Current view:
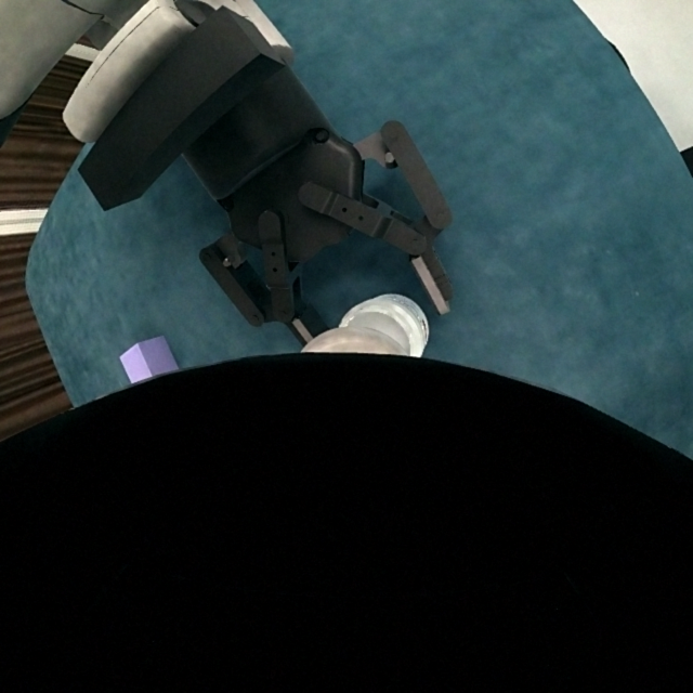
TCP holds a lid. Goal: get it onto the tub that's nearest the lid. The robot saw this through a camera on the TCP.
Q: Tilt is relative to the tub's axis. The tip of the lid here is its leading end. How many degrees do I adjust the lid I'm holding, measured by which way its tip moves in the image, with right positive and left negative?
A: 19°
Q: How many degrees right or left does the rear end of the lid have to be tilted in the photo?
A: 19° left.
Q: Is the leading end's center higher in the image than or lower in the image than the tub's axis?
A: lower
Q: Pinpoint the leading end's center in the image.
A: [353, 386]
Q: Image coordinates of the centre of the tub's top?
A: [373, 348]
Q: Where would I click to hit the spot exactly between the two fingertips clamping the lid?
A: [353, 396]
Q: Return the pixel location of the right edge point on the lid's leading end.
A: [416, 385]
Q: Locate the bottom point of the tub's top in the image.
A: [372, 387]
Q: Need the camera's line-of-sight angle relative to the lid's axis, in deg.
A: 25
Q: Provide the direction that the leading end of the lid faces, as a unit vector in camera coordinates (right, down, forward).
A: [0.02, -0.32, 0.95]
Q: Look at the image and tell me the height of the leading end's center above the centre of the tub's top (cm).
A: 4.0
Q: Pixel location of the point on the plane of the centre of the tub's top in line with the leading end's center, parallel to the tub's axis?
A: [376, 360]
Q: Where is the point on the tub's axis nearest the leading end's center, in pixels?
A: [348, 372]
